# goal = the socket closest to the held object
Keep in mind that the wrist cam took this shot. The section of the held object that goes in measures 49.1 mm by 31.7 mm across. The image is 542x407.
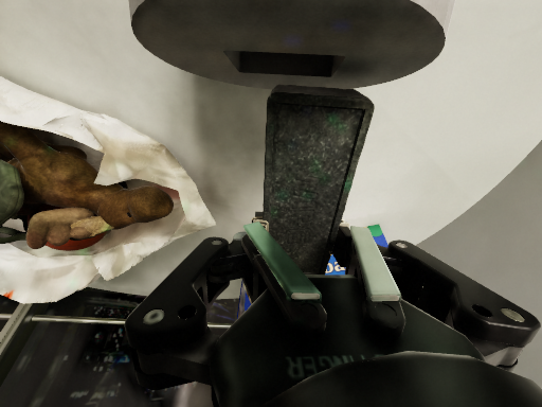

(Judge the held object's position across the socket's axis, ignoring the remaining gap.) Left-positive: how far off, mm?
-17.8 mm
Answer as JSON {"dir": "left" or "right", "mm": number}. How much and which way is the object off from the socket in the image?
{"dir": "right", "mm": 17.8}
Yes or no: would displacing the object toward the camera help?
Yes
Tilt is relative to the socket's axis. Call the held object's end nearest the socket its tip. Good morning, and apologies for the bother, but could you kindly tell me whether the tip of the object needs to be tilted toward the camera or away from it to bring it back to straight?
Away
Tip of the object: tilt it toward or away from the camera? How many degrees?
Away, 18°
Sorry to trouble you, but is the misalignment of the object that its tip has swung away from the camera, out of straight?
No
